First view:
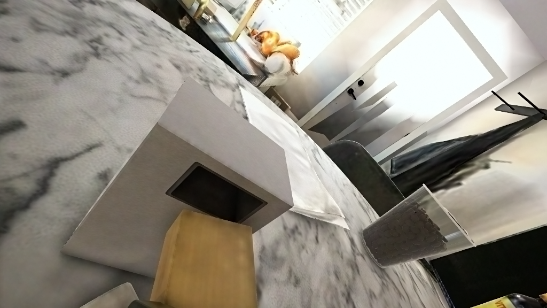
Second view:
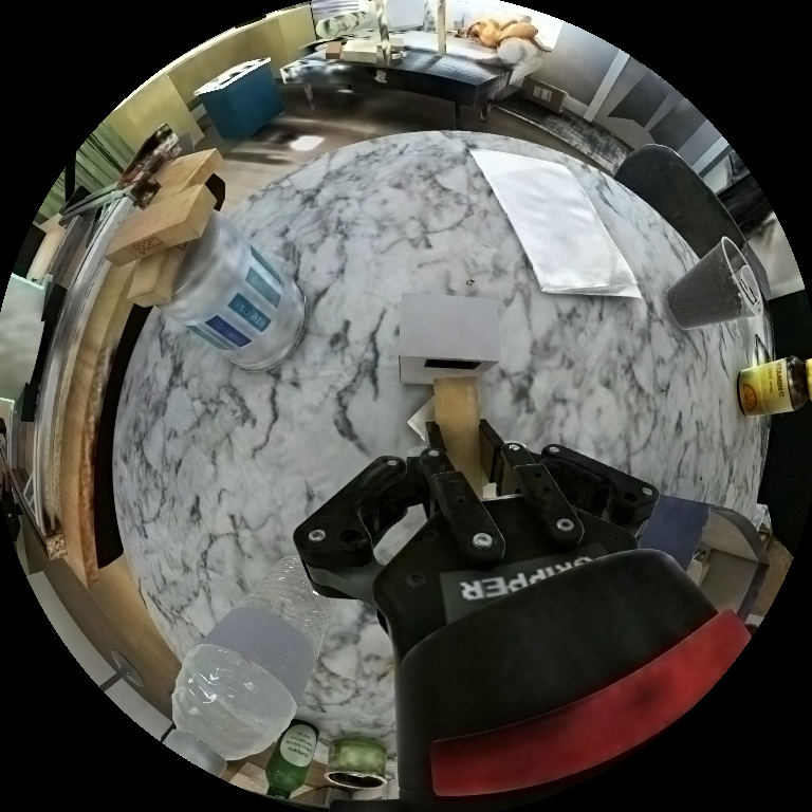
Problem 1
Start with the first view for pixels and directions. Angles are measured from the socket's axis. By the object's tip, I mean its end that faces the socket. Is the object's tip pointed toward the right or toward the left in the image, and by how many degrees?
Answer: Toward the left, 5°

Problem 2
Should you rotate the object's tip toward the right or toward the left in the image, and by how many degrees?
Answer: Toward the right, 5°

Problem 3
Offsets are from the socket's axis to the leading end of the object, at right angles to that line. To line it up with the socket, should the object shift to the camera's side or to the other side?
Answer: the camera's side

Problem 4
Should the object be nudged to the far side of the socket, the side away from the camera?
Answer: No

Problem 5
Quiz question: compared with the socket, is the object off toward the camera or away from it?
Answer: Away from it

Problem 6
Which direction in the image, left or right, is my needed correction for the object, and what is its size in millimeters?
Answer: Right, 1.0 mm

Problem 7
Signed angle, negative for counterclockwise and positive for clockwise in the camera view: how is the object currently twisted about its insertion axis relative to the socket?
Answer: -9°

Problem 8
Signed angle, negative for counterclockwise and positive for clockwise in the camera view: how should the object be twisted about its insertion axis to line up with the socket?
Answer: 9°

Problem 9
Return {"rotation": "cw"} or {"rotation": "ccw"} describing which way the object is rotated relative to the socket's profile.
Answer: {"rotation": "ccw"}

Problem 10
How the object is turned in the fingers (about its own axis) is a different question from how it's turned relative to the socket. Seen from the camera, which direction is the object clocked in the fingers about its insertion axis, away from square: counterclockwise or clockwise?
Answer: counterclockwise

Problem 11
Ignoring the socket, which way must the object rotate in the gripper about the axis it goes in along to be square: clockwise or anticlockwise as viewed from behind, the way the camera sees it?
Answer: clockwise
